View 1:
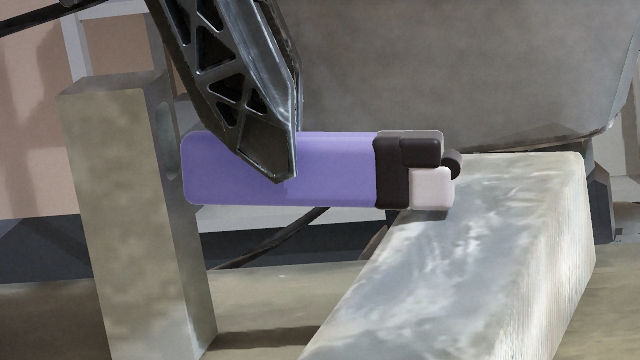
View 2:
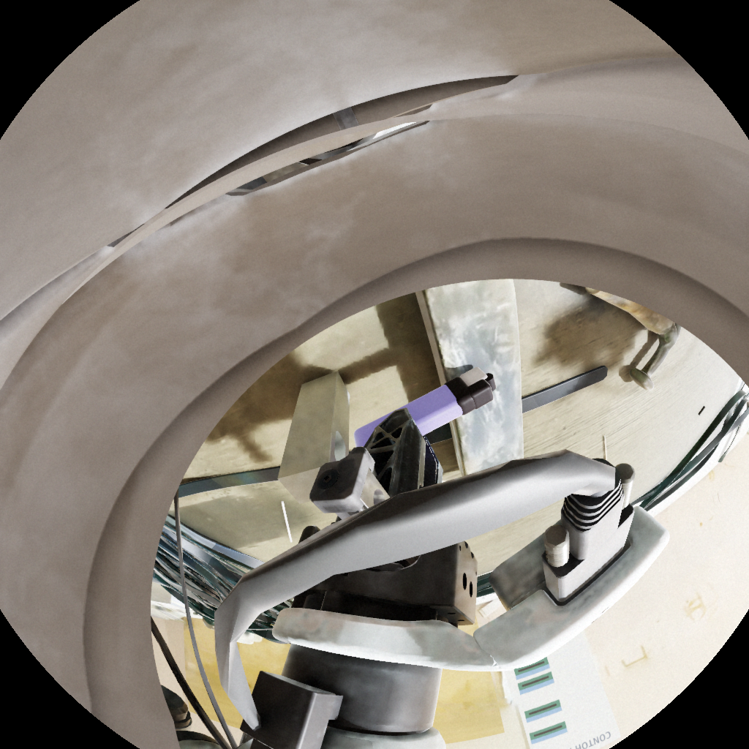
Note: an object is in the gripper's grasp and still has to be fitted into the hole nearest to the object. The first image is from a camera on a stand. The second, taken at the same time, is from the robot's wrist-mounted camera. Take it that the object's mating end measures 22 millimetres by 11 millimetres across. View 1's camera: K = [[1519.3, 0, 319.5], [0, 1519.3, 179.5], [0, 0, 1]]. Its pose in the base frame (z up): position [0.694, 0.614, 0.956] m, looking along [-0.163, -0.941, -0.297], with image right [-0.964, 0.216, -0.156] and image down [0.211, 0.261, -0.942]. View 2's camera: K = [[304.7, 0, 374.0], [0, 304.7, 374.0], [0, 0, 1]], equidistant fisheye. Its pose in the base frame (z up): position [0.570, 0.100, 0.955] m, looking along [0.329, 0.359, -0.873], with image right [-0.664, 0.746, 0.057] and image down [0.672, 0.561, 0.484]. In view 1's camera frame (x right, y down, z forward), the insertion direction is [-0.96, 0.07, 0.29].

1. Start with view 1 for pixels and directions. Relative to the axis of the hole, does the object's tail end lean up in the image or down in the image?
Down

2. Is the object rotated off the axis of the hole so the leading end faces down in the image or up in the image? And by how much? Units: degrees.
Up, 5°

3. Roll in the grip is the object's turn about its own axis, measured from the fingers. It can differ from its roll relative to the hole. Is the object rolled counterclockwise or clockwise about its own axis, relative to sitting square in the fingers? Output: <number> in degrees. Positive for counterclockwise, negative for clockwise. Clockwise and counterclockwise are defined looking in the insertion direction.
2

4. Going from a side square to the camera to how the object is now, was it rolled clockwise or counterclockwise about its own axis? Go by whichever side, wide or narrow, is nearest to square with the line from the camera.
Counterclockwise

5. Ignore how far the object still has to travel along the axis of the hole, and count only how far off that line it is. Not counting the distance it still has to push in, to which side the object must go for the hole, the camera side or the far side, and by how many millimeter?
To the far side, 5 mm.

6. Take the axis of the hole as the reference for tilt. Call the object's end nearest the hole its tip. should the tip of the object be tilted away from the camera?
yes

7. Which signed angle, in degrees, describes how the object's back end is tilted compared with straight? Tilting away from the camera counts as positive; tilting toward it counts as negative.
+7°
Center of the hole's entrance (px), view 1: (167, 140)
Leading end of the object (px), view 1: (183, 167)
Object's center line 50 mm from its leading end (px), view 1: (347, 169)
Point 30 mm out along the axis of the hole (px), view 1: (260, 133)
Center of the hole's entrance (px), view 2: (340, 450)
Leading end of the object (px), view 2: (357, 447)
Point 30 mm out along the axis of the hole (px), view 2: (394, 432)
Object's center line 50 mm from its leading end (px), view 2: (439, 406)
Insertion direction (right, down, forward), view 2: [-0.93, 0.34, 0.13]
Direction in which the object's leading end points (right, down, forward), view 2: [-0.89, 0.46, 0.07]
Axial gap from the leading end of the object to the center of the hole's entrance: 7 mm
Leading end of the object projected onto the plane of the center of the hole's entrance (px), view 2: (346, 451)
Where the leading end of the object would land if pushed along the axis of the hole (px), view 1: (163, 169)
